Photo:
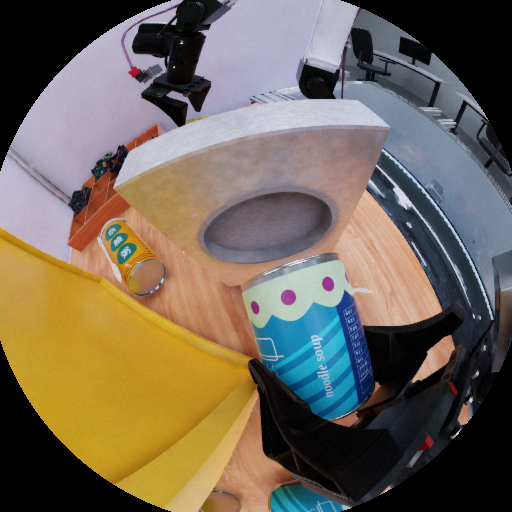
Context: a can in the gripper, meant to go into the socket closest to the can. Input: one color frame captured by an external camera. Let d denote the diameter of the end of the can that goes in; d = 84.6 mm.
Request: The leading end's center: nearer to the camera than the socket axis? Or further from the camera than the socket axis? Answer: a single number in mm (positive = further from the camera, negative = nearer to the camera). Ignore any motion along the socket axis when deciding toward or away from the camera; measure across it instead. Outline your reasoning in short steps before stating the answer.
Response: Leading end at (289, 272), socket at (270, 236)
Gap along the axis ≈ 18.8 mm
Pushed straight in, it lands at (284, 251)
Its miss has a component of 17.9 px further from the camera
Scale that way ≈ 0.54 px/mm
Offset = 17.9 / 0.54 = 33.1 mm
Answer: 33.1
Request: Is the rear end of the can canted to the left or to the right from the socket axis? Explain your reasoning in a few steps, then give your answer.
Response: Leading end at (289, 272)
50 mm back along its center line: (307, 330)
If it were straight, that would be at (303, 332)
The difference has a component of 4.8 px to the right
At about 1.28 px/mm, that's 4.8 / 1.28 = 3.8 mm
Its rear end leans asin(3.8 / 50) = 4° that way, so its leading end points to the left
Answer: Right
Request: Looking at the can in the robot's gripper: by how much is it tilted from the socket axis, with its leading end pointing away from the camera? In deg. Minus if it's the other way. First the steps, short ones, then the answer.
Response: If it were straight, the can would be seen about 74° from end-on
It's seen about 82° from end-on
Its rear end leans 82 - 74 = 8° further from the camera, so its leading end points nearer to the camera
Answer: -8
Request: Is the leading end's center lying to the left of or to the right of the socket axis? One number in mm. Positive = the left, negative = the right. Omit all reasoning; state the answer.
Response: -8.0
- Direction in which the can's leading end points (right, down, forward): [-0.27, -0.92, 0.28]
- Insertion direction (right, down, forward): [-0.17, -0.91, 0.39]
